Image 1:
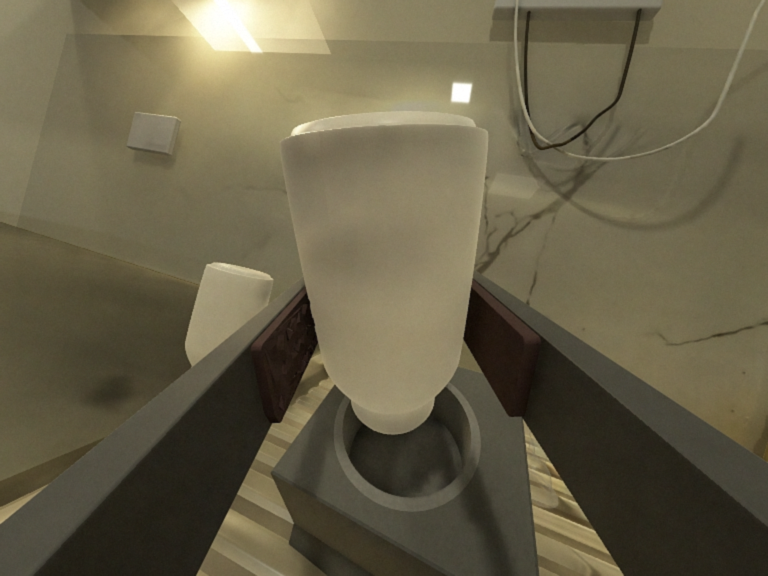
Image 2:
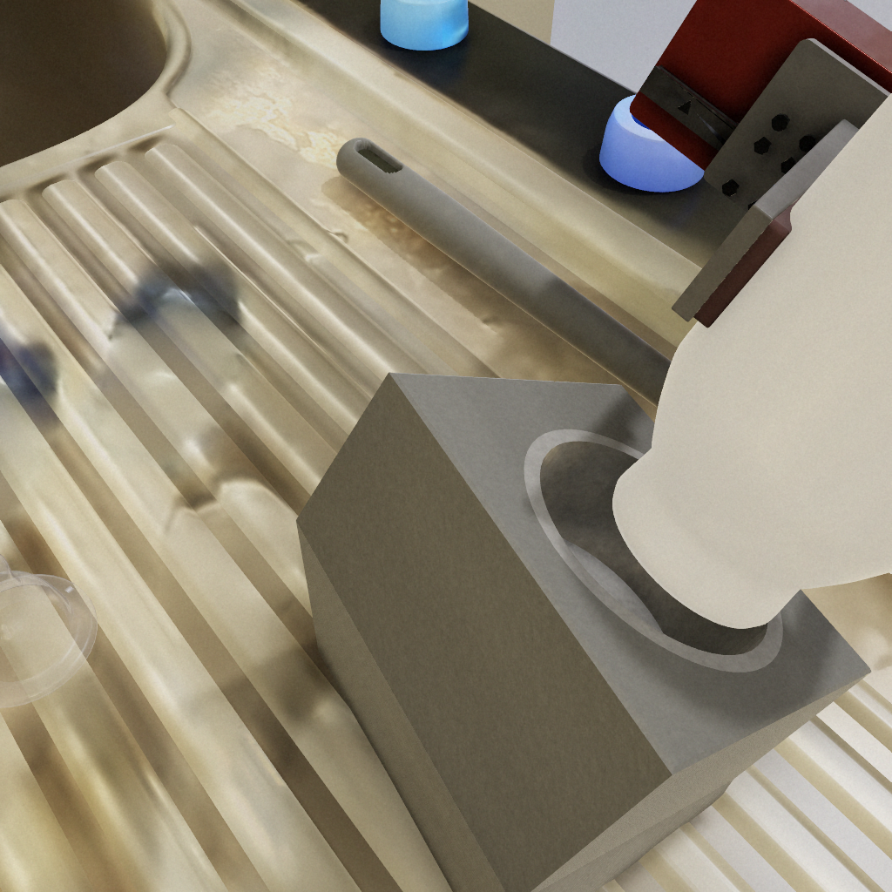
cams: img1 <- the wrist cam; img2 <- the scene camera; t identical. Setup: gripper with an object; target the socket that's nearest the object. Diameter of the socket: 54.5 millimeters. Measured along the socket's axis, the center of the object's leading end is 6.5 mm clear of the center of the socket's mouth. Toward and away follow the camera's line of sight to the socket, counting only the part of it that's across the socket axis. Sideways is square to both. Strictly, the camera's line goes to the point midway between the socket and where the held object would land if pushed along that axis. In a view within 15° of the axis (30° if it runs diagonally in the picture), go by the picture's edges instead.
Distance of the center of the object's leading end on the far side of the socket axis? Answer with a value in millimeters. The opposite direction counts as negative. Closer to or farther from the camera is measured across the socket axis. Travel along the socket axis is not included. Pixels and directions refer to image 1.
+7
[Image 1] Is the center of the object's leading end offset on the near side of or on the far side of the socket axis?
Far side
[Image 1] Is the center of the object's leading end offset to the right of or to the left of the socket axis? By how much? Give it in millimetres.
6 mm left
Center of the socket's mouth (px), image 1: [405, 419]
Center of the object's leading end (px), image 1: [392, 395]
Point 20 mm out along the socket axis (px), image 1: [406, 387]
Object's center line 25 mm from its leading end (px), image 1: [390, 352]
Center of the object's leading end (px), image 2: [689, 549]
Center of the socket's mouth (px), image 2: [655, 538]
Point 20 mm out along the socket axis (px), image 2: [721, 469]
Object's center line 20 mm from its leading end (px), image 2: [763, 478]
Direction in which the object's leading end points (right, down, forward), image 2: [-0.51, 0.69, 0.52]
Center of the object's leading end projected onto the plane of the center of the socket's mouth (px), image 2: [667, 572]
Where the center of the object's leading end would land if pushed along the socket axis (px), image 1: [392, 404]
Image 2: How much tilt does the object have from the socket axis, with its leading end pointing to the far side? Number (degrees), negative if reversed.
0
